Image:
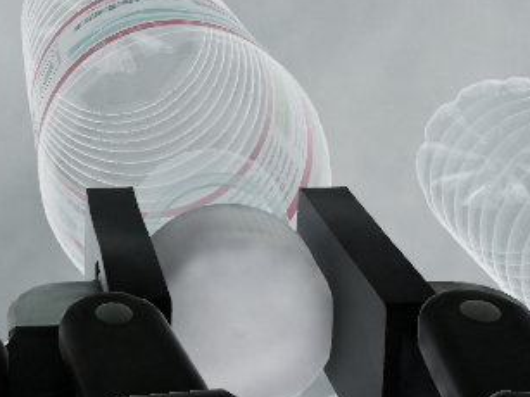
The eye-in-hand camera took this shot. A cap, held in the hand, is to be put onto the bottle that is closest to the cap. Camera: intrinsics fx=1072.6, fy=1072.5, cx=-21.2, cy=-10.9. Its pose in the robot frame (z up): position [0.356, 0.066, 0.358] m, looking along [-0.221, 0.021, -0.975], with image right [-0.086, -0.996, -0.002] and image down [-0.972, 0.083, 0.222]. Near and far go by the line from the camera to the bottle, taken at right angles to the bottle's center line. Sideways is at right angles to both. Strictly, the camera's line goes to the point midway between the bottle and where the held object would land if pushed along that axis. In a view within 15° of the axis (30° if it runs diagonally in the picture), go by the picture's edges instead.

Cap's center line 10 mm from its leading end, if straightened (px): [239, 327]
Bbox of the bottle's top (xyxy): [142, 176, 291, 314]
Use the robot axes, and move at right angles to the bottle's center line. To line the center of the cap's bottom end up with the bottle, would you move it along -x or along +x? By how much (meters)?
0.0138 m -x
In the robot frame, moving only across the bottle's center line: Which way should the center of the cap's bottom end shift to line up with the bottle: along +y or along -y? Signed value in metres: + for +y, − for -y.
-0.0073
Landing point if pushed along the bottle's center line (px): [173, 180]
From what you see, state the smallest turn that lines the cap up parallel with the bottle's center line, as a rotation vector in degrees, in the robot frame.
[1, -1, 0]
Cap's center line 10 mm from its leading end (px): [238, 326]
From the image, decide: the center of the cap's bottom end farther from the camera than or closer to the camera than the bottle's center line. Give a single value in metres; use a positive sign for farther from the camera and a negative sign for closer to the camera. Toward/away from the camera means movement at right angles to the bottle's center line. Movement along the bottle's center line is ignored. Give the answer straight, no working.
-0.0155
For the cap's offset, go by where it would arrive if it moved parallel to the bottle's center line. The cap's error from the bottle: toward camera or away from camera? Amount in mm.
Toward camera, 15.5 mm.
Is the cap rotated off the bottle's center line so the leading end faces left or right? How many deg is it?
0°
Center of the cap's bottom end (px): [222, 291]
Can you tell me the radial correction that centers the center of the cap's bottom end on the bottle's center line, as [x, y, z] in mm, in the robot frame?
[-13.8, -7.3, 0.0]
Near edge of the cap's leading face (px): [186, 211]
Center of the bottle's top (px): [216, 246]
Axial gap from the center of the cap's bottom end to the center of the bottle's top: 0.0408 m
